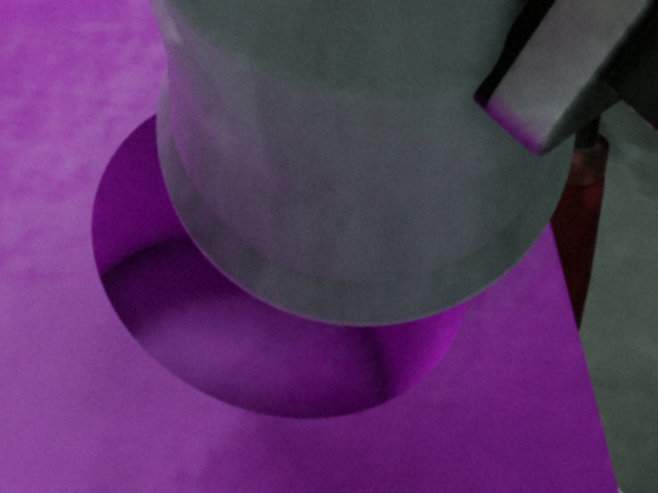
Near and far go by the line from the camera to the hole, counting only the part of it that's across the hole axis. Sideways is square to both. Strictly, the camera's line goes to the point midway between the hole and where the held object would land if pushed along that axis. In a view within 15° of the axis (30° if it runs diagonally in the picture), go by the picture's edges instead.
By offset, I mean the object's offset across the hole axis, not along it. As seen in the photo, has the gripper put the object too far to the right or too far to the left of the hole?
It has put it too far to the right.
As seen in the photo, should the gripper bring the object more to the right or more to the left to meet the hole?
It should bring it more to the left.
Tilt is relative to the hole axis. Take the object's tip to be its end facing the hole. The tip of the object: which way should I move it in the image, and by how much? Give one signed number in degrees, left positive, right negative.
8.8°
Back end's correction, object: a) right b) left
a
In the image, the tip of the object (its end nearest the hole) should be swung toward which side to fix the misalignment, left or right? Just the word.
left
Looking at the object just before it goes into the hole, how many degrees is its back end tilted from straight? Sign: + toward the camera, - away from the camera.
+19.0°
